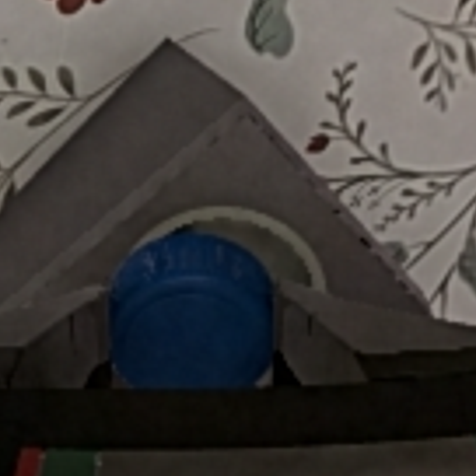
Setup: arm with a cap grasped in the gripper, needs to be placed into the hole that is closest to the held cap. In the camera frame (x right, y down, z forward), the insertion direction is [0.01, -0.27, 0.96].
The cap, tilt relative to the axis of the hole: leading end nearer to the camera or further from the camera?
nearer
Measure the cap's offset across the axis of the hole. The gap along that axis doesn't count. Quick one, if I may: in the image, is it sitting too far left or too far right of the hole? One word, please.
left
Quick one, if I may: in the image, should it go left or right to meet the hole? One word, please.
right
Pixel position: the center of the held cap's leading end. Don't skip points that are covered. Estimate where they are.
(192, 303)
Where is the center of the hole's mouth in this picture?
(221, 305)
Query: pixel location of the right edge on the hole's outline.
(315, 306)
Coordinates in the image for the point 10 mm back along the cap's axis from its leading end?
(191, 338)
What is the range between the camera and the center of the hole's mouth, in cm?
16.6 cm
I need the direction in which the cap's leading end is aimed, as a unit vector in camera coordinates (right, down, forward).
[0.00, -0.42, 0.91]
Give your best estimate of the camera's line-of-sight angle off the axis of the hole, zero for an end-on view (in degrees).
27.4
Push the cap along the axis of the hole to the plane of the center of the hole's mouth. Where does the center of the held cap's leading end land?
(192, 294)
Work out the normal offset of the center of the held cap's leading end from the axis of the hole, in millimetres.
5.7
